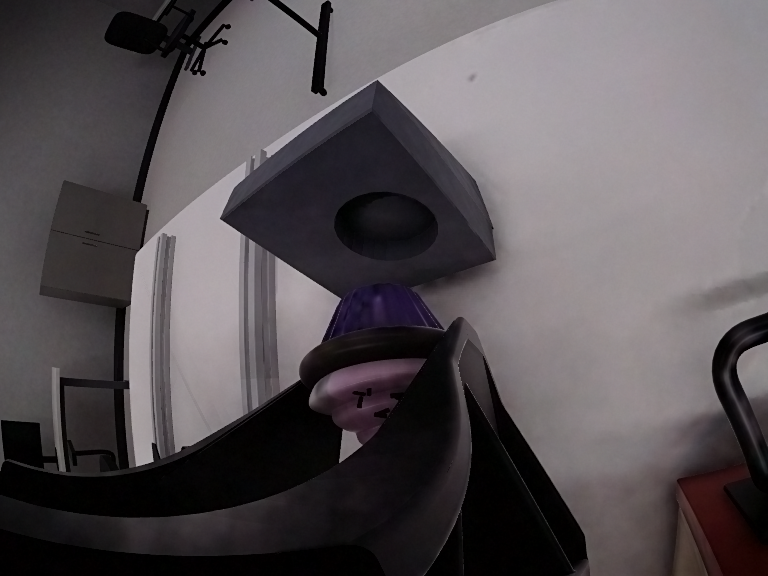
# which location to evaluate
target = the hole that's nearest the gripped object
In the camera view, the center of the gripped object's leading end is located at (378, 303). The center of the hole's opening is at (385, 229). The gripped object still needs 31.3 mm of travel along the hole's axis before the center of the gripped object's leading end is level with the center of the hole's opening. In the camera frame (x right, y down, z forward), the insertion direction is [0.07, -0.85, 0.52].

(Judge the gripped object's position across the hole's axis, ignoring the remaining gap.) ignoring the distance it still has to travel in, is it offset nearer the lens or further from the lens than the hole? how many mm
further from the lens, 3.8 mm

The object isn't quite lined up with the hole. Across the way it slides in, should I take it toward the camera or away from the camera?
toward

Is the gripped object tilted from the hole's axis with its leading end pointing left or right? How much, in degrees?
Left, 10°

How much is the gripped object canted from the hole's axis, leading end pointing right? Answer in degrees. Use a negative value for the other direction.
-10

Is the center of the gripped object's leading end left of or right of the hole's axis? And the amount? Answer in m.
Left, 0.0003 m

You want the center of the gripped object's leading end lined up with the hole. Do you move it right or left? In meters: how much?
Right, 0.0003 m
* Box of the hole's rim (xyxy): [334, 191, 438, 260]
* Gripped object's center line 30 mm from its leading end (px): (388, 385)
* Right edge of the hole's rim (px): (437, 234)
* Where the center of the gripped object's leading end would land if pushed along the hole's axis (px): (384, 235)
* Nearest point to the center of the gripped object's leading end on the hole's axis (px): (379, 298)
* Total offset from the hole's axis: 0.0038 m
